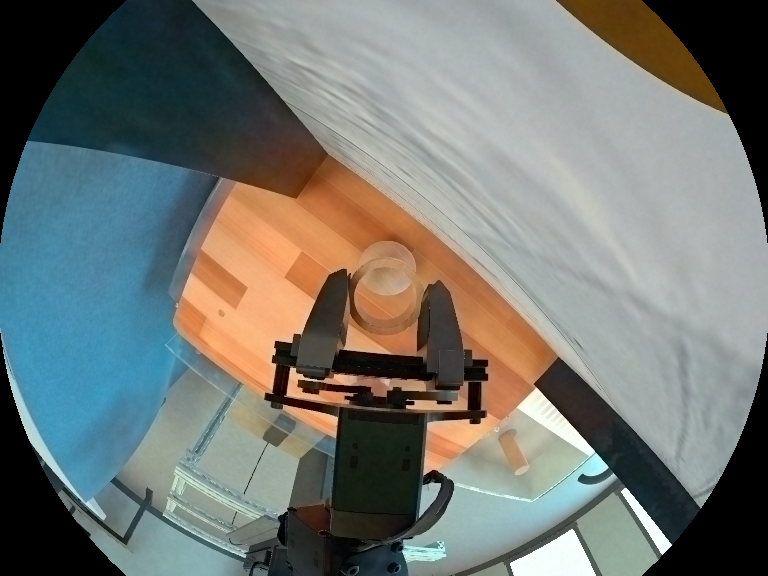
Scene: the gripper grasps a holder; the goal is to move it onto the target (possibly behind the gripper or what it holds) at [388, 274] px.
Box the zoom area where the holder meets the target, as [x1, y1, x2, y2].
[330, 220, 460, 350]
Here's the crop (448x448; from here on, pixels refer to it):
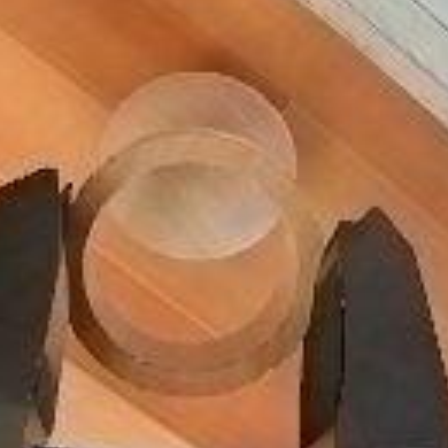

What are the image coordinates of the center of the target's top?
[200, 187]

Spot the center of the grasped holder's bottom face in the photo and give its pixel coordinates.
[189, 250]

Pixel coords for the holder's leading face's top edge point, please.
[188, 126]

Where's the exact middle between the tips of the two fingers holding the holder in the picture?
[198, 207]

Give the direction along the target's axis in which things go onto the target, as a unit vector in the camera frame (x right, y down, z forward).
[-0.04, -0.29, 0.96]

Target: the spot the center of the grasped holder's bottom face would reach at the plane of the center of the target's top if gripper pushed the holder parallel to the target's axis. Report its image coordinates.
[182, 207]

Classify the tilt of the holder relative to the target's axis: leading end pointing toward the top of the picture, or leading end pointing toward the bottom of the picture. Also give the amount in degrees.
6.8° down

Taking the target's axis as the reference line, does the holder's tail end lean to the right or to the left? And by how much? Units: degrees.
1.1° left

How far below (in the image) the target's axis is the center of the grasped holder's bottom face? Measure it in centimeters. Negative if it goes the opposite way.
0.4
